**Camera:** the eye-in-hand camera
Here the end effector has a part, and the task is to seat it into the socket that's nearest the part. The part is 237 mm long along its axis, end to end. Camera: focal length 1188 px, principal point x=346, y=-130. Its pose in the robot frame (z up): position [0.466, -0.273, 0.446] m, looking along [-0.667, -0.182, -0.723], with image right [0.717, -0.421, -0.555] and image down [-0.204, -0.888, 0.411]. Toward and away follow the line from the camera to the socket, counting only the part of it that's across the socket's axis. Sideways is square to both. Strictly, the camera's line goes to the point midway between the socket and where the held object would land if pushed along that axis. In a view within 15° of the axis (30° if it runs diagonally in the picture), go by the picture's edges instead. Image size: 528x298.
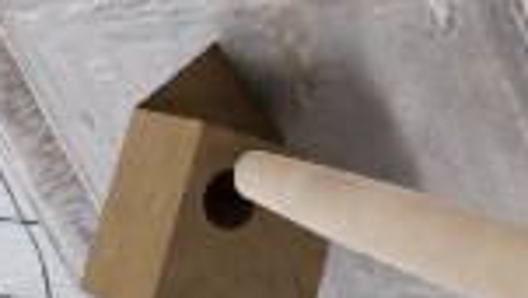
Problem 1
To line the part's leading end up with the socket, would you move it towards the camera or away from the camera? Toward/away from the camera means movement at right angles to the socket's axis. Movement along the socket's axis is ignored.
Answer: Away
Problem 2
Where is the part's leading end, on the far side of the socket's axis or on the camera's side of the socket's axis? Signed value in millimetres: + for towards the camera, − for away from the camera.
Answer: 3.2
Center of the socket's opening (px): x=230, y=198
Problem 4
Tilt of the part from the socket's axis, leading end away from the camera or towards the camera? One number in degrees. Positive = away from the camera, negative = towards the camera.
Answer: 6
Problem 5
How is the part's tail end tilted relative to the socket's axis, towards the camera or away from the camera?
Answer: Towards
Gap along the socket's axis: 14.0 mm
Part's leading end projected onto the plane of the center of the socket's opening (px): x=228, y=167
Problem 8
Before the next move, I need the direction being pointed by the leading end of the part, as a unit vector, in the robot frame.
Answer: [-0.93, -0.06, -0.36]
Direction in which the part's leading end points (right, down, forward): [-0.44, 0.09, 0.89]
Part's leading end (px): x=254, y=174
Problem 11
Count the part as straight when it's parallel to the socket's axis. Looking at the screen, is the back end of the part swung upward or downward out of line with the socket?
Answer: downward
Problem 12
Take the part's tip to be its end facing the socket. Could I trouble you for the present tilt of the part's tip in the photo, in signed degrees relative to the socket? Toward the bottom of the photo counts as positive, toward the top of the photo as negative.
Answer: -2°
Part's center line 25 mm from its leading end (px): x=295, y=189
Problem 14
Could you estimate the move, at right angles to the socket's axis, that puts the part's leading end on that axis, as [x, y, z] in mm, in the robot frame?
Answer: [-0.9, -7.3, 3.2]
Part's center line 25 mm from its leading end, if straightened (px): x=307, y=188
